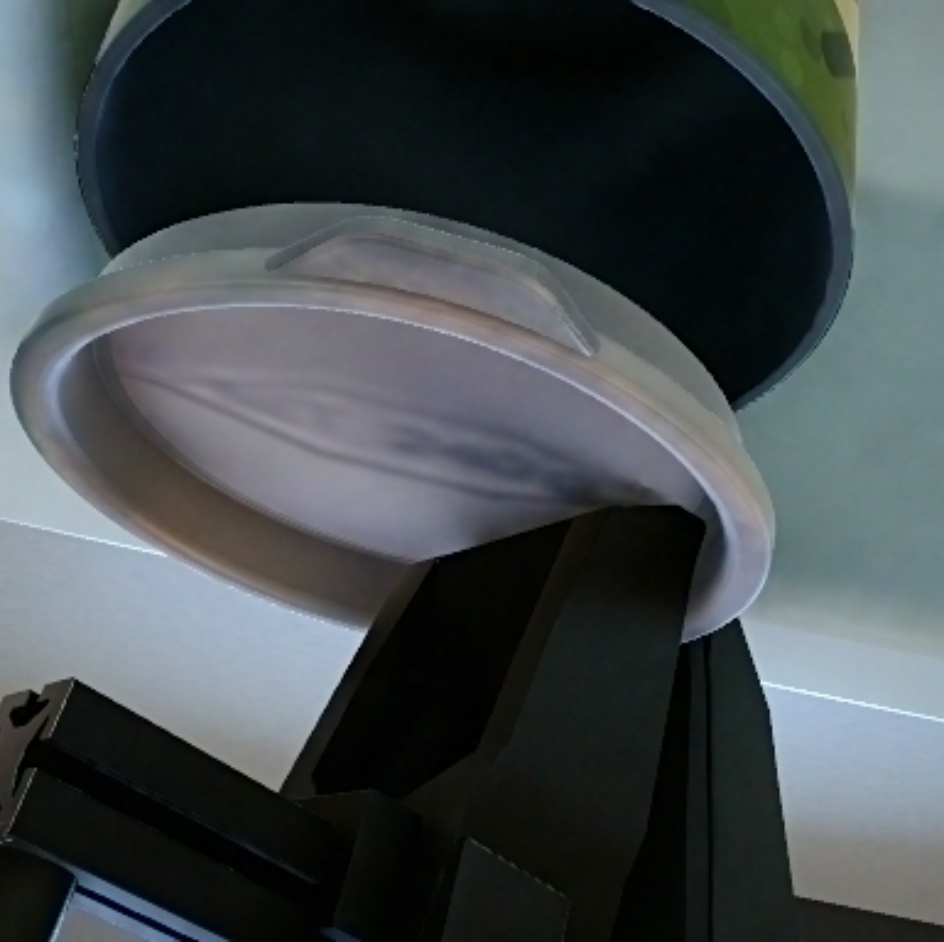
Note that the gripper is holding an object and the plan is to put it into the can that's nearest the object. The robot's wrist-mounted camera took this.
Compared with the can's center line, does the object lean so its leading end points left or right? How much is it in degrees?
3 degrees right
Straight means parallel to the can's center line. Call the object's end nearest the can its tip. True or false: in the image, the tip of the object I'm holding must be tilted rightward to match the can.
False
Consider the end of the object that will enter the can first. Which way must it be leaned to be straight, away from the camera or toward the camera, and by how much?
Away from the camera, 4°
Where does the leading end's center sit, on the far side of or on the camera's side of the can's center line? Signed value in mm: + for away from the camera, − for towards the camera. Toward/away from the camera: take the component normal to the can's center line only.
13.0
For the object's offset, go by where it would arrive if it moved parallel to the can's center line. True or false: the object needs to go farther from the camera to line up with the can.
False
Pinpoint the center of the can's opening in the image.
[454, 256]
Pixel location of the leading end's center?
[412, 416]
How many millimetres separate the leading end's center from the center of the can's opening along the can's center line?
7.9 mm
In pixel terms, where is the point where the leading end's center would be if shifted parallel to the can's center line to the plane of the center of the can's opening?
[427, 343]
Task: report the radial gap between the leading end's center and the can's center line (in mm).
13.0
